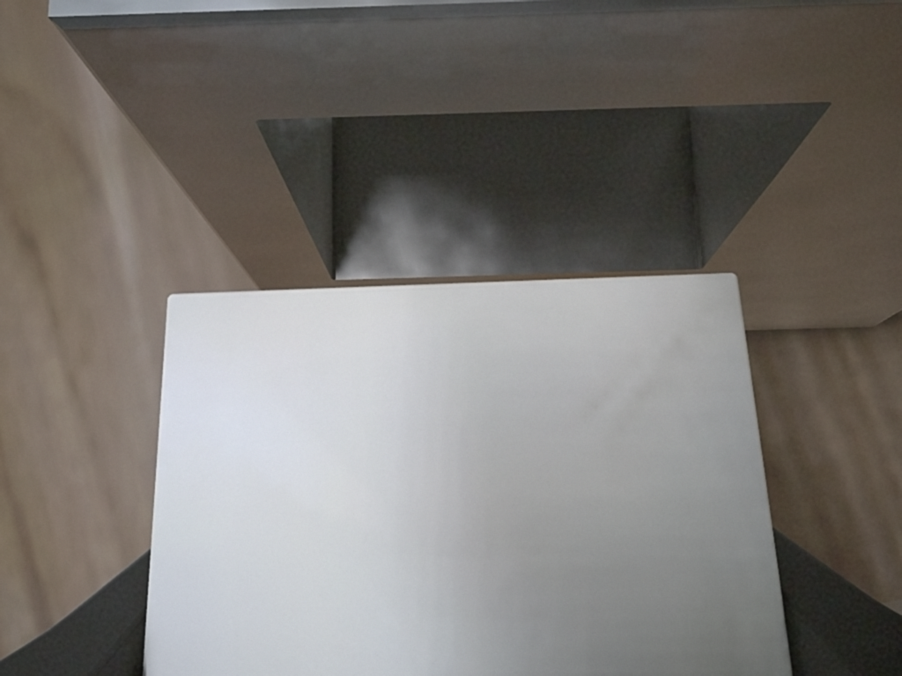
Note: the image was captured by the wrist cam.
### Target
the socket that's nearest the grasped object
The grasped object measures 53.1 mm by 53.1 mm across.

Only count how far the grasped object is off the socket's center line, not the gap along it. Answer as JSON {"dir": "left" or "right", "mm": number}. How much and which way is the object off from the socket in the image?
{"dir": "left", "mm": 9}

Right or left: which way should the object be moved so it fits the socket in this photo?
right

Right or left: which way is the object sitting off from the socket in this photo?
left

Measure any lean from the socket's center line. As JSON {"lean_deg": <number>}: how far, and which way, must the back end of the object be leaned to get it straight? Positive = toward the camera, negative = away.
{"lean_deg": -7}
